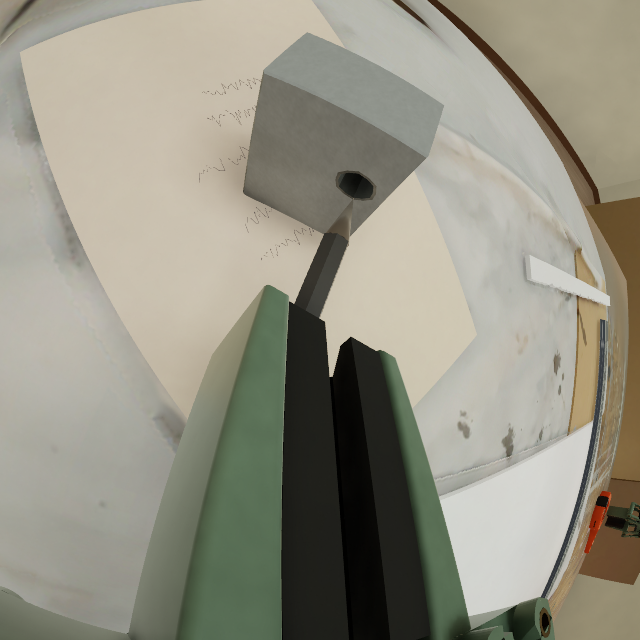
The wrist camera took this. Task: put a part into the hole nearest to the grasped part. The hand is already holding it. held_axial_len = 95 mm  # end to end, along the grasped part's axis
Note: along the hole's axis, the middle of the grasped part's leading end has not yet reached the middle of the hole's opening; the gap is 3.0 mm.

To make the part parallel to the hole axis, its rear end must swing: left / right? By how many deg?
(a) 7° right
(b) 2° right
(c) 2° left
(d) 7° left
c
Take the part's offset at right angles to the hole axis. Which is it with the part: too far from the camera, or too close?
Too far from the camera, 1.6 mm.
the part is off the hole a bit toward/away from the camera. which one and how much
away, 1.6 mm
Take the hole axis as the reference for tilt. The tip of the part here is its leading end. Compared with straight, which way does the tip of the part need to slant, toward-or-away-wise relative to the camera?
Toward the camera
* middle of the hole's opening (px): [355, 186]
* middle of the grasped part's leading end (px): [353, 198]
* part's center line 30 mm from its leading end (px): [314, 292]
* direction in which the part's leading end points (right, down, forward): [0.34, -0.89, 0.31]
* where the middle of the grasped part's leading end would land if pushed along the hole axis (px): [357, 190]
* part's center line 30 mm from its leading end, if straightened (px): [309, 293]
